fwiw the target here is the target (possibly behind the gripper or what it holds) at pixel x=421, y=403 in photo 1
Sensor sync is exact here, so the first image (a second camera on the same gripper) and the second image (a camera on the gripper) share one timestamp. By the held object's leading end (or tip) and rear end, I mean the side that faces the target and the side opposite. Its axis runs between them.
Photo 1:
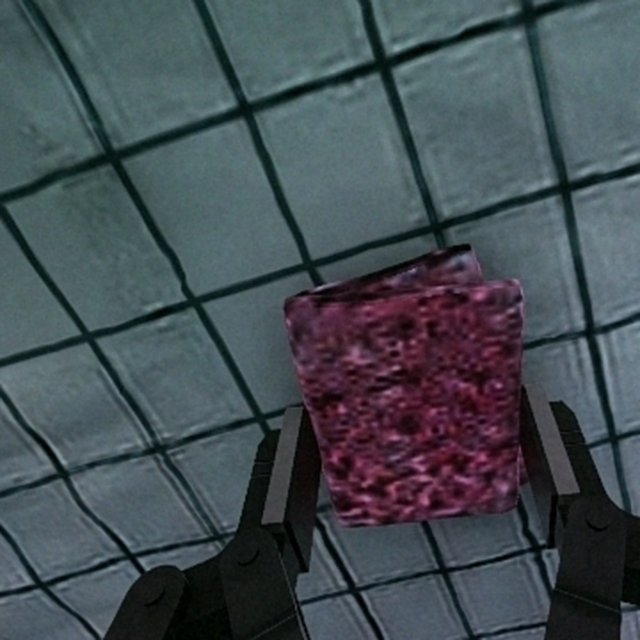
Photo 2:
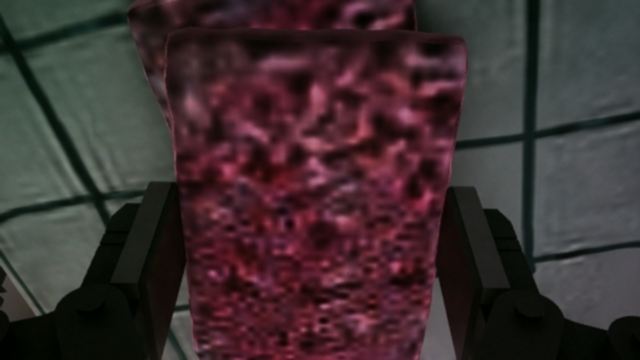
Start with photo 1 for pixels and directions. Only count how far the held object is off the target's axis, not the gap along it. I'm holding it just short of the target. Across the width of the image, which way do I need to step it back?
To the right.

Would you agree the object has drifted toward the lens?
Yes

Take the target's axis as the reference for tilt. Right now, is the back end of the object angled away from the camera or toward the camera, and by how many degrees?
Away from the camera, 8 degrees

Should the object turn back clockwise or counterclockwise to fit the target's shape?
counterclockwise

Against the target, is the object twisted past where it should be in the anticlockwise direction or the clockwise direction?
clockwise

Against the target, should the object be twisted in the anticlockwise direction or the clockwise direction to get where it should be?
anticlockwise
